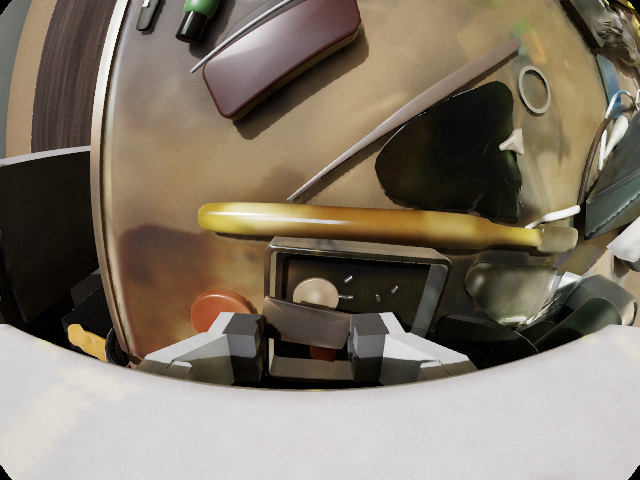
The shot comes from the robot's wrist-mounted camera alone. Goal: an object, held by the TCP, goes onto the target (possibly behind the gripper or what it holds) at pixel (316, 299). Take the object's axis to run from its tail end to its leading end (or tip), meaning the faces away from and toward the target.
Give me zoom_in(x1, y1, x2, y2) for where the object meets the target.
zoom_in(240, 230, 390, 380)
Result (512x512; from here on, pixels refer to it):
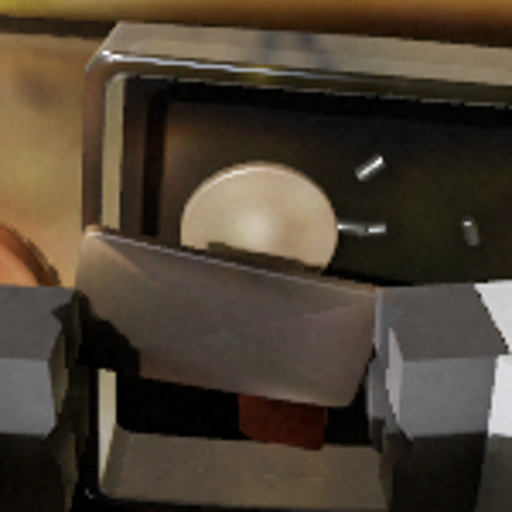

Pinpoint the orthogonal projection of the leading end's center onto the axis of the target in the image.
(263, 359)

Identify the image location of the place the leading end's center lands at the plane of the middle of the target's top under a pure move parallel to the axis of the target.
(229, 198)

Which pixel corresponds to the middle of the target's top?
(259, 237)

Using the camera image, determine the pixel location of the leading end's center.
(226, 317)

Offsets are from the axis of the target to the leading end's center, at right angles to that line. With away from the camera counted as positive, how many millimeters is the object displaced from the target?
-5.7 mm

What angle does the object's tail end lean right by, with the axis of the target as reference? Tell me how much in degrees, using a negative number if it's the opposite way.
0.6

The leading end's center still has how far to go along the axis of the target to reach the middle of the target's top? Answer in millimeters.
24.1 mm

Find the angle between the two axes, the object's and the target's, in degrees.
3.4 deg
